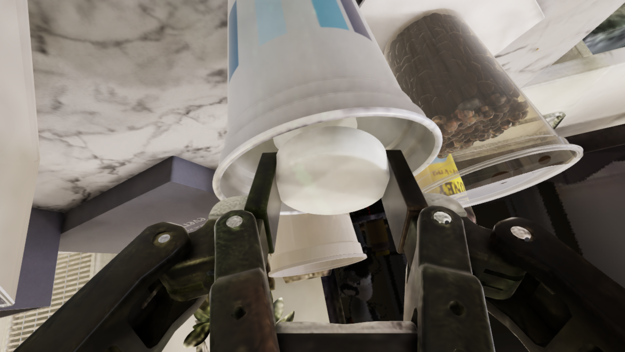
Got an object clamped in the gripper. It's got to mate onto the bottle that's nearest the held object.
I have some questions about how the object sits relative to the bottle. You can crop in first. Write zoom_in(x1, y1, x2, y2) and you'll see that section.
zoom_in(240, 50, 420, 230)
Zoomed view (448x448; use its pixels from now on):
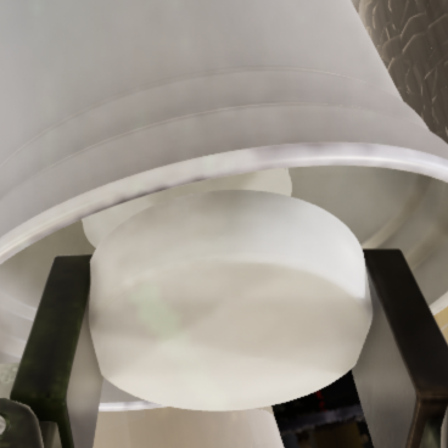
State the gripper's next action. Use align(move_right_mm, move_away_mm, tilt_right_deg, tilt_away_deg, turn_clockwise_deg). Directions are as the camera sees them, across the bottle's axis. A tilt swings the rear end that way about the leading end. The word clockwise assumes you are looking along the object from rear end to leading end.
align(-3.6, 8.1, 8, 13, 0)
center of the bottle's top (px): (188, 213)
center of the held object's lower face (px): (224, 283)
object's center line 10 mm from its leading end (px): (227, 333)
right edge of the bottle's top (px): (293, 188)
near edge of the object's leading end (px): (210, 187)
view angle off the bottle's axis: 60°
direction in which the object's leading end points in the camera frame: [-0.02, -0.83, 0.56]
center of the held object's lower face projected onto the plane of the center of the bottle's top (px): (202, 187)
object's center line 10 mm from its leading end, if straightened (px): (237, 337)
